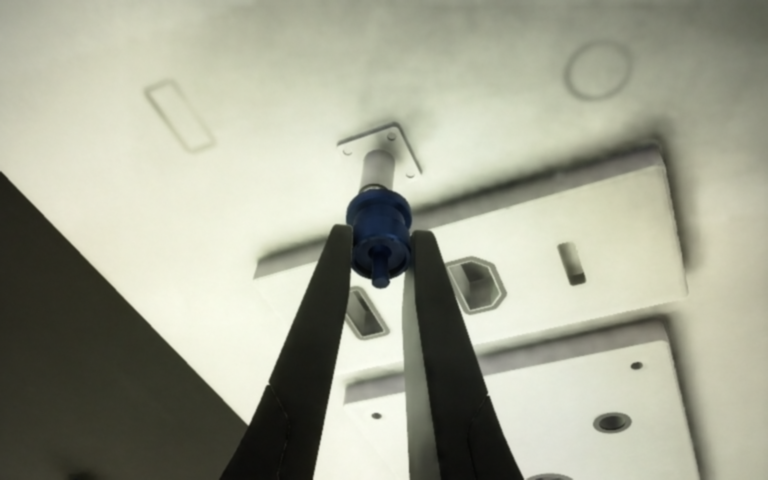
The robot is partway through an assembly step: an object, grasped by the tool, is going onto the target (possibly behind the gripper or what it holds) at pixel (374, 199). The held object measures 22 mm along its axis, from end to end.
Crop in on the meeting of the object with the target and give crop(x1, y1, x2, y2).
crop(240, 120, 450, 330)
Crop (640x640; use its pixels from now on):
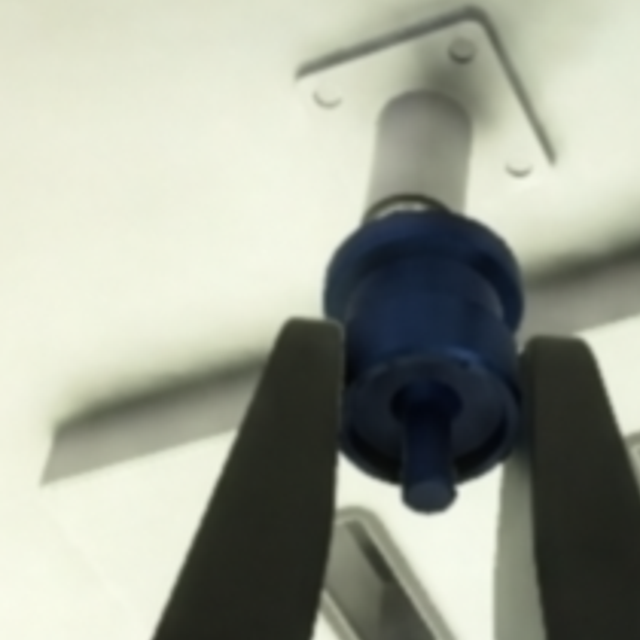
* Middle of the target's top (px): [410, 240]
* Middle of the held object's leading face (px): [423, 284]
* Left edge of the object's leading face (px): [323, 277]
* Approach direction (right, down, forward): [0.07, -0.66, 0.75]
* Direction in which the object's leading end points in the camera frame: [-0.02, -0.66, 0.75]
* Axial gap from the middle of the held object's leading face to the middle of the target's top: 13 mm
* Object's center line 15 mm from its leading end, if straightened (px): [406, 424]
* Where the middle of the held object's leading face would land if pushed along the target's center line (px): [435, 181]
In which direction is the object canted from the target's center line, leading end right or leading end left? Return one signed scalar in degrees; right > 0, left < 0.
-5
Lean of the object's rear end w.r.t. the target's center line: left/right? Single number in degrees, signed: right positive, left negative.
+5
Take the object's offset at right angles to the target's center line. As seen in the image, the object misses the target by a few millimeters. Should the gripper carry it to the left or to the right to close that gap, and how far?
To the left, 1 mm
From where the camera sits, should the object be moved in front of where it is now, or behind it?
behind
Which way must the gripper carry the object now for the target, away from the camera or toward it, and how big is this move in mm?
Away from the camera, 6 mm.
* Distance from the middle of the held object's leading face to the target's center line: 6 mm
